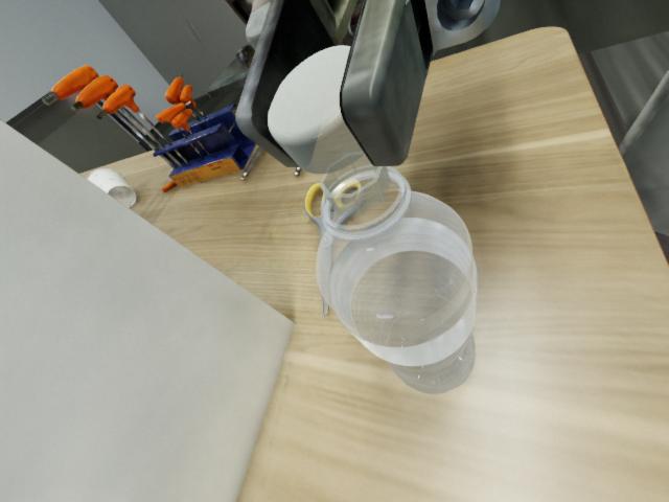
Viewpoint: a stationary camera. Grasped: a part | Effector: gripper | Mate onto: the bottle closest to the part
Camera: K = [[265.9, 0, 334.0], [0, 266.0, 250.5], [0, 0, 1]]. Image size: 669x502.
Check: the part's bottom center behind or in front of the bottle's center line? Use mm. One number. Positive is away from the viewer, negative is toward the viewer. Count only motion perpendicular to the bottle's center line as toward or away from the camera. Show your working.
Bottom at (336,129), bottle at (350,173)
Gap along the axis ≈ 14.6 mm
Pushed straight on, it lands at (355,174)
Its miss has a component of 3.9 px toward the viewer
Scale that way ≈ 2.1 px/mm
Offset = 3.9 / 2.1 = 1.9 mm
=> -1.9
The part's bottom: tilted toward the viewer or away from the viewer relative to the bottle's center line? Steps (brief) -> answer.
Bottom at (336,129)
10 mm back along its center line: (314,95)
If it were straight, that would be at (318,87)
The difference has a component of 3.4 px toward the viewer
At about 1.79 px/mm, that's 3.4 / 1.79 = 1.9 mm
Its tail end leans asin(1.9 / 10) = 11° that way, so its bottom points away from the viewer
=> Away
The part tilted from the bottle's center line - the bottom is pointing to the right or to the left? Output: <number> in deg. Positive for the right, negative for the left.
8
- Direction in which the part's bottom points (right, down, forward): [0.46, 0.34, 0.82]
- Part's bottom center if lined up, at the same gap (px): (330,128)
